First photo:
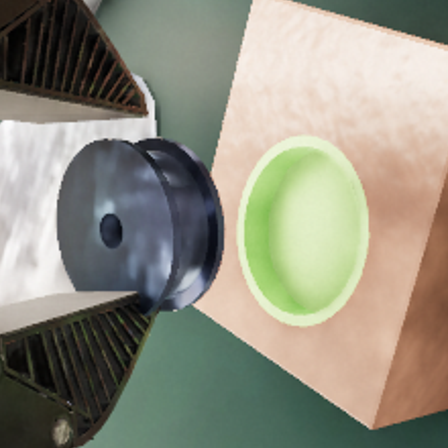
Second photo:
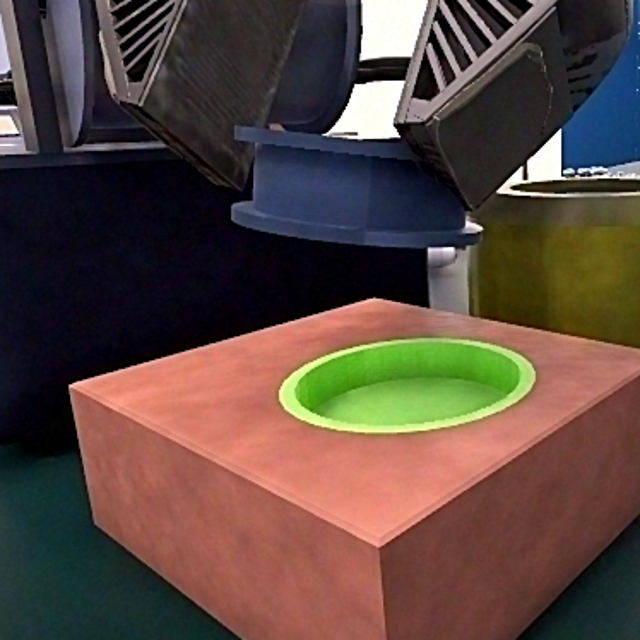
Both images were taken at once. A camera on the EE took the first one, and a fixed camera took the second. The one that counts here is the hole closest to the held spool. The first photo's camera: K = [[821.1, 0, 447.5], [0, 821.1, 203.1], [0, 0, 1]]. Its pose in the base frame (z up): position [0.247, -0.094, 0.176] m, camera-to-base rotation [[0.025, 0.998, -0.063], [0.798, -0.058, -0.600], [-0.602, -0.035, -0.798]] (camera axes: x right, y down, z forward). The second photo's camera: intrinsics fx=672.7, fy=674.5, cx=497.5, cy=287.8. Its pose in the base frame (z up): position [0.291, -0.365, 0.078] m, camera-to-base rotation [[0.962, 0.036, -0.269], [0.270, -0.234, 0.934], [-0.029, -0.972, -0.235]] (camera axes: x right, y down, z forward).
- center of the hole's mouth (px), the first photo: (298, 230)
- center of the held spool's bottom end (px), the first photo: (163, 224)
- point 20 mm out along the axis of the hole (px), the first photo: (235, 229)
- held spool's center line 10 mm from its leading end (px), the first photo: (127, 228)
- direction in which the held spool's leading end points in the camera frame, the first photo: [0.53, -0.08, 0.85]
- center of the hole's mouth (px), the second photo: (410, 377)
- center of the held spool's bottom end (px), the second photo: (361, 227)
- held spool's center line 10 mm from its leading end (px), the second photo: (365, 167)
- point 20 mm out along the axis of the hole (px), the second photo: (403, 276)
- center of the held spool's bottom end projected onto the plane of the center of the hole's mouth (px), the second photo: (374, 400)
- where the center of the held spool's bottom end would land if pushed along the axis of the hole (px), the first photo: (266, 226)

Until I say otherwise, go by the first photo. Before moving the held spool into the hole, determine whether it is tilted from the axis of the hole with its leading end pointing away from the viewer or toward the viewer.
away

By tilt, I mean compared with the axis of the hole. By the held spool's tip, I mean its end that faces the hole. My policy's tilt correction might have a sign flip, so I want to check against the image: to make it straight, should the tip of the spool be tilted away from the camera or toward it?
The tip should be tilted toward the camera.

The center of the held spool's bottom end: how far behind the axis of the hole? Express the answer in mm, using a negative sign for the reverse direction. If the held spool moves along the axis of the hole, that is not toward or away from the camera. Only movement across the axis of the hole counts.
+12.3

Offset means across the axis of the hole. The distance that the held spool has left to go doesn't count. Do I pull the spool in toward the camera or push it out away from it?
Pull it in toward the camera, 12.3 mm.

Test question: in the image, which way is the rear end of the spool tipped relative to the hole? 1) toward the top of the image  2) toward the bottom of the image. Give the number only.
2

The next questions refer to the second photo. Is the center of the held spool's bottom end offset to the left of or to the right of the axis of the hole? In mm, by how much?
6.8 mm left
